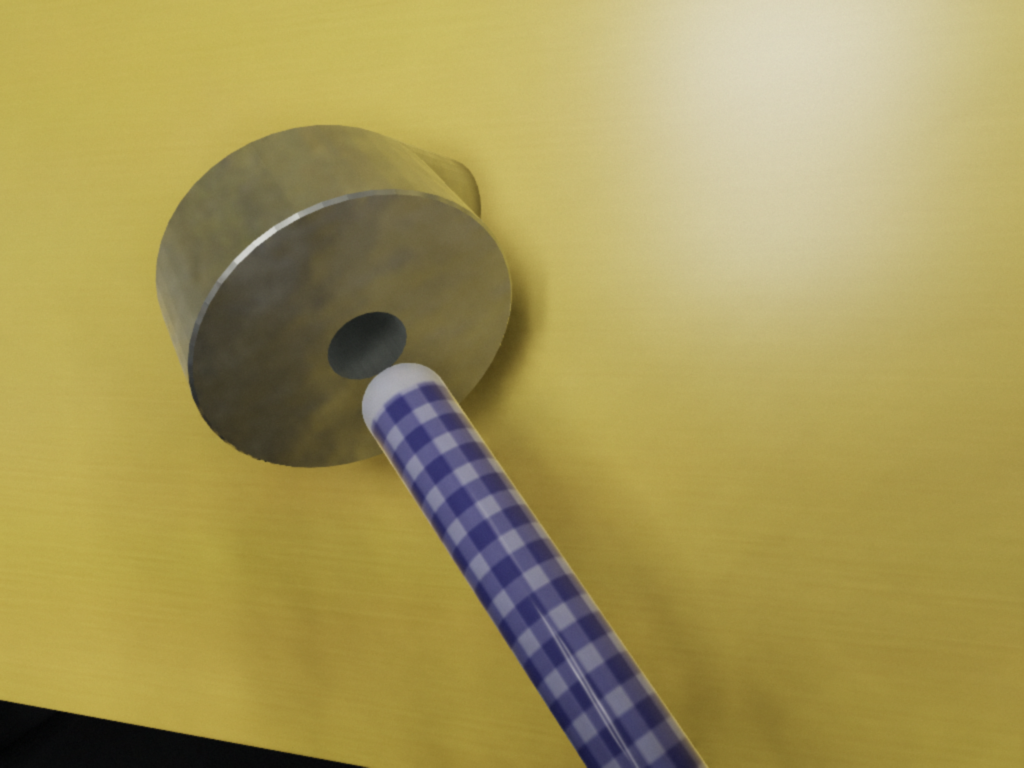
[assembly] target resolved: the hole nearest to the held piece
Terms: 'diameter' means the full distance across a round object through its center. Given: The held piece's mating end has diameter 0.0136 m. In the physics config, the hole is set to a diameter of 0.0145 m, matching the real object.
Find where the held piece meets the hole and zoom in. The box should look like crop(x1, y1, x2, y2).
crop(160, 210, 550, 600)
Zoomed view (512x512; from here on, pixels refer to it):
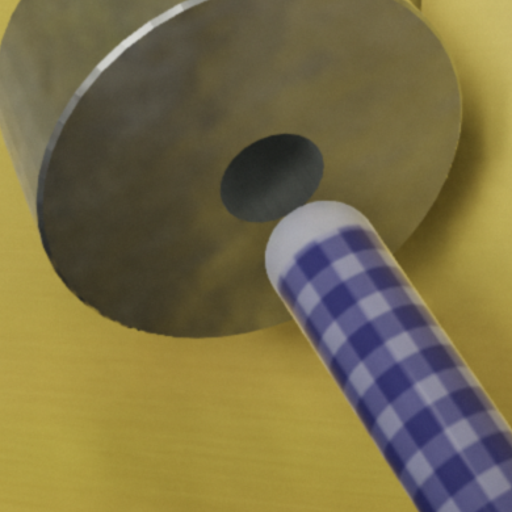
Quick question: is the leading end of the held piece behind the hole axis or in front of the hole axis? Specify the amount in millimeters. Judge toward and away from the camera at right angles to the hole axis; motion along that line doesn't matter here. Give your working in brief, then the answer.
Leading end at (299, 219), hole at (273, 179)
Gap along the axis ≈ 12.2 mm
Pushed straight in, it lands at (262, 162)
Its miss has a component of 20.5 px toward the viewer
Scale that way ≈ 5.62 px/mm
Offset = 20.5 / 5.62 = 3.6 mm
Answer: In front, 3.6 mm
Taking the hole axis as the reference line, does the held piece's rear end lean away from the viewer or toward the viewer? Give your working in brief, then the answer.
If it were straight, the held piece would be seen about 47° from end-on
It's seen about 56° from end-on
Its rear end leans 56 - 47 = 9° away from the viewer, so its leading end points toward the viewer
Answer: Away
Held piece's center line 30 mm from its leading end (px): (425, 414)
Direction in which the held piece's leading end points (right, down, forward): [-0.53, -0.70, 0.48]
